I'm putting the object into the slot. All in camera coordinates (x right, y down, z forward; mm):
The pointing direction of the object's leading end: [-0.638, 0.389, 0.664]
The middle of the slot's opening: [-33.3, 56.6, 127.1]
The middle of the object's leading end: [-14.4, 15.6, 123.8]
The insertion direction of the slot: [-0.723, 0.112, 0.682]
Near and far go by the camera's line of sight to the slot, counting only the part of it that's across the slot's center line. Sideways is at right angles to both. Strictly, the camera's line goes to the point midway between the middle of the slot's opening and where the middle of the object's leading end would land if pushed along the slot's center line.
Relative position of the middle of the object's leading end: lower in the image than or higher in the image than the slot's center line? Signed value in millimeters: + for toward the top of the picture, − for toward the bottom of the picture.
40
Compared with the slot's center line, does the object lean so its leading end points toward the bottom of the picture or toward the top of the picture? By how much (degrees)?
15° down
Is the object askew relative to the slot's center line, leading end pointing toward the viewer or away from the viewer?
away
